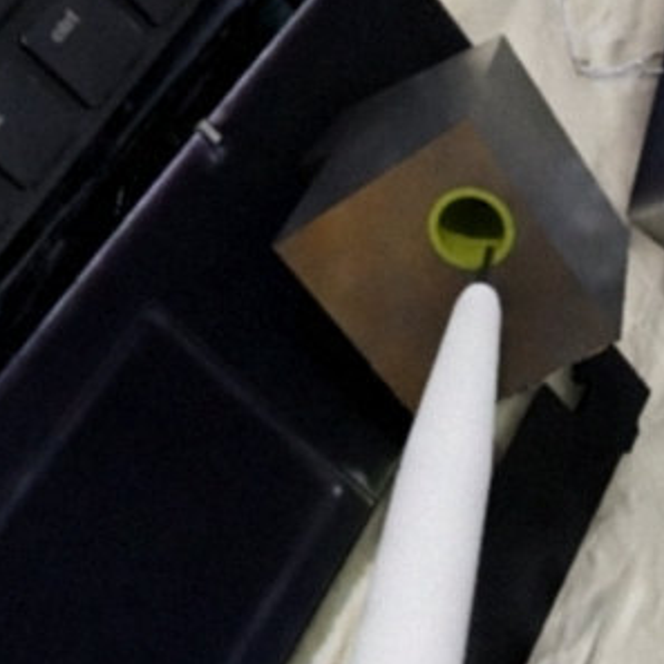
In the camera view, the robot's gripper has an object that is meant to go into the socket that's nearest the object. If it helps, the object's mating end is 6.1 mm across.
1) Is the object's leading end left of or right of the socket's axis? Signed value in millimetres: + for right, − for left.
3.8
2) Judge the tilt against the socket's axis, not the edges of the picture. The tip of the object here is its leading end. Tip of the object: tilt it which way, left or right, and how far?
2° to the right
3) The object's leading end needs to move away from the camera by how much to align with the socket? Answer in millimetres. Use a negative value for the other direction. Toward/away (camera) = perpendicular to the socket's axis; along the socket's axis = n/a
-0.1
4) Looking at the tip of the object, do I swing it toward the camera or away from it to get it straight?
Toward
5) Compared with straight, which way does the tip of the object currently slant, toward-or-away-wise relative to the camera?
Away from the camera
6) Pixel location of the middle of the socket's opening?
(470, 229)
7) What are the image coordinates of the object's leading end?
(491, 245)
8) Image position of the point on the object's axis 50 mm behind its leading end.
(457, 413)
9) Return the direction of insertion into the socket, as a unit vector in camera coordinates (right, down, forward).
[0.12, -0.64, 0.76]
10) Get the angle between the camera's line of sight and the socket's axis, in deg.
26°
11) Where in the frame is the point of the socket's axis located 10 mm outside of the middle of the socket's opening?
(461, 257)
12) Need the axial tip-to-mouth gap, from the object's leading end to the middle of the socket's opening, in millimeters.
2.6 mm
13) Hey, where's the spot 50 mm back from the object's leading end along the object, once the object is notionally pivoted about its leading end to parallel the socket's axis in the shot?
(436, 423)
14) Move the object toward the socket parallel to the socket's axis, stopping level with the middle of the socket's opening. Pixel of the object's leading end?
(493, 238)
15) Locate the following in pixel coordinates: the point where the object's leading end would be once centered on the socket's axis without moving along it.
(468, 236)
